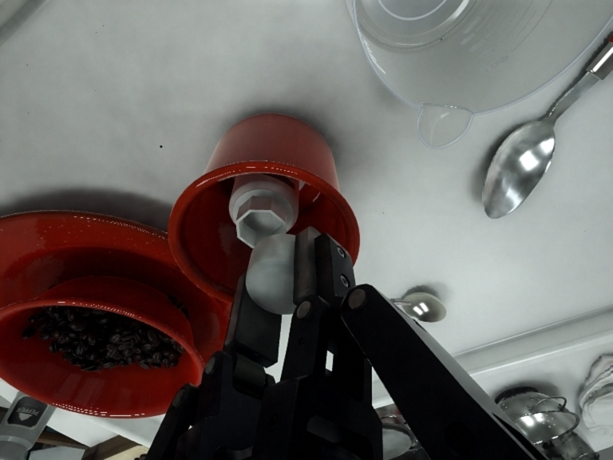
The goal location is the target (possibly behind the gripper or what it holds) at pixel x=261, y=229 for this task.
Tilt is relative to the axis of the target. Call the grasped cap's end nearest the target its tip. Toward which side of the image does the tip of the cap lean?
Right
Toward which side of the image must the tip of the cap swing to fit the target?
Left
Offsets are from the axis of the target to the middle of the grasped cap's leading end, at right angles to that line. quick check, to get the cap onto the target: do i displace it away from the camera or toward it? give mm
away from the camera, 5 mm
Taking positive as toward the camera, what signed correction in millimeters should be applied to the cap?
-5 mm
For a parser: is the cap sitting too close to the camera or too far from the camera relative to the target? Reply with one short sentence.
It is too close to the camera.
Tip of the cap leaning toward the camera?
No
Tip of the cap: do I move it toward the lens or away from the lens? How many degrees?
Toward the lens, 4°
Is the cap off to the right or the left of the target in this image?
The right
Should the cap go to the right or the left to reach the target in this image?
The left
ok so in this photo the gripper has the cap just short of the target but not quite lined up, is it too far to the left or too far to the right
too far to the right
